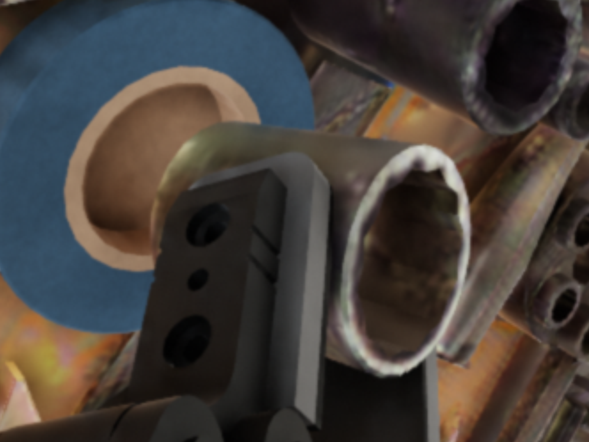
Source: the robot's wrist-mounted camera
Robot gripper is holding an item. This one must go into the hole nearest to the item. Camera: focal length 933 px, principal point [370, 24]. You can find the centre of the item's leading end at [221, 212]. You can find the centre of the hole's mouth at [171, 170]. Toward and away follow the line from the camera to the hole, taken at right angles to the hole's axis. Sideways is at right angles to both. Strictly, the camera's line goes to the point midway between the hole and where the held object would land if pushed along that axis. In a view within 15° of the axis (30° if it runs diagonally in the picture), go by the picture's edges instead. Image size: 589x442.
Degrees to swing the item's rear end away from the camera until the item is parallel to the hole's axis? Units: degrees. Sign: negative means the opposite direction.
-2

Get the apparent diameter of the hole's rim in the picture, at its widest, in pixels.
191

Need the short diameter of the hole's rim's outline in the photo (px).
146

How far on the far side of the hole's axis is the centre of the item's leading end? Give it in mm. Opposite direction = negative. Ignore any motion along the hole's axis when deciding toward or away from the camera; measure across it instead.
-1

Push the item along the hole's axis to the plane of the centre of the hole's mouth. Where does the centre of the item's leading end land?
[168, 169]

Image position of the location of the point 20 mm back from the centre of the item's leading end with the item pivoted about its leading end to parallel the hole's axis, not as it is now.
[287, 266]

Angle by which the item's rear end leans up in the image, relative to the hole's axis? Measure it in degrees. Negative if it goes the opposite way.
18

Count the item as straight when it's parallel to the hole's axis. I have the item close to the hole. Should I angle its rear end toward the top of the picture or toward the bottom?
Bottom

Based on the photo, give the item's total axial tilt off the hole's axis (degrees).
18
